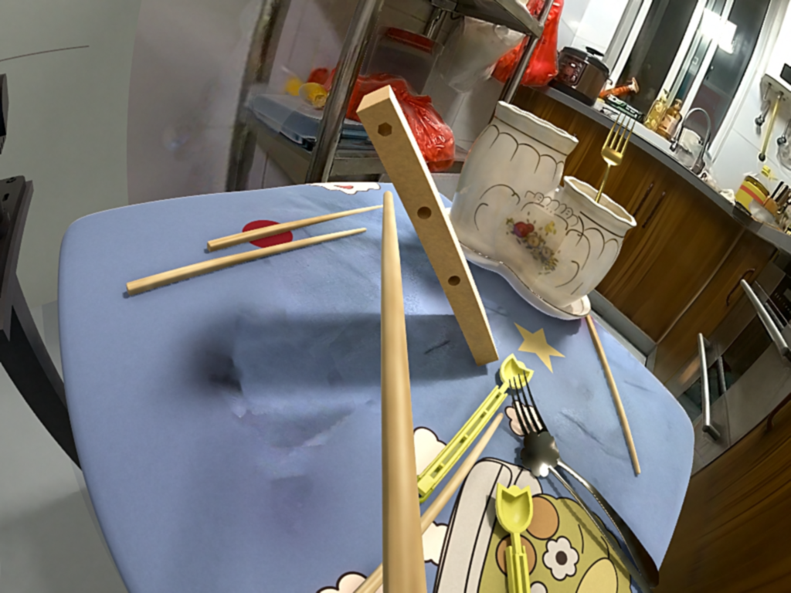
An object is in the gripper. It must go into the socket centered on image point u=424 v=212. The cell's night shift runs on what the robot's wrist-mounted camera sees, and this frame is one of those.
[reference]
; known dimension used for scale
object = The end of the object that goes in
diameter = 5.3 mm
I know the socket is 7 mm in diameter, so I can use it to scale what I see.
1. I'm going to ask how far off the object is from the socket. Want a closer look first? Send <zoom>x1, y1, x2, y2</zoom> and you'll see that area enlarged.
<zoom>300, 100, 440, 240</zoom>
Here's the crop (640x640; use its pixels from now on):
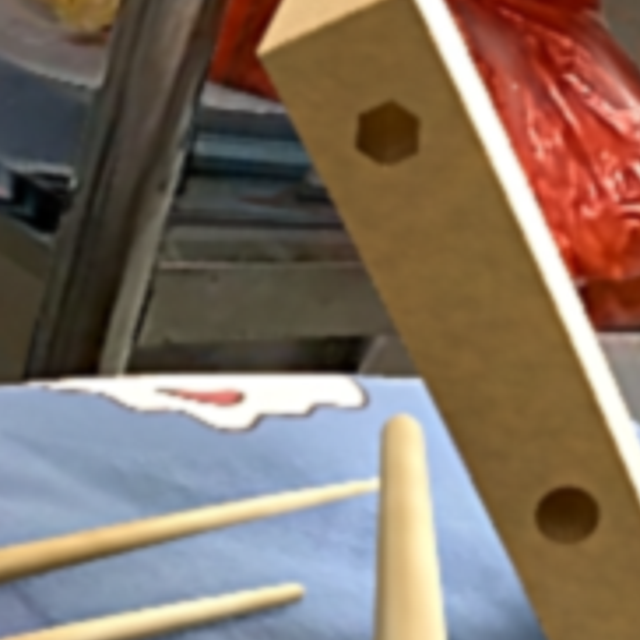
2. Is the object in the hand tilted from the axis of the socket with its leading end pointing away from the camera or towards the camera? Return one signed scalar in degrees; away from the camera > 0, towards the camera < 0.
-0.6
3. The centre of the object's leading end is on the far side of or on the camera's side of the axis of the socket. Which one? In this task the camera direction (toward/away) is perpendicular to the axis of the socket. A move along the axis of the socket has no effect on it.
Camera's side
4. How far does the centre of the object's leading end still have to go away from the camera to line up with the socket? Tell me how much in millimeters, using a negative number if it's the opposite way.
19.1
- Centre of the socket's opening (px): (567, 515)
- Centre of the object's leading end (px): (401, 428)
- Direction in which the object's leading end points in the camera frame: [-0.03, -0.64, 0.77]
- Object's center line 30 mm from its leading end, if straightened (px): (401, 577)
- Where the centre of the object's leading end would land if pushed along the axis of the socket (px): (401, 367)
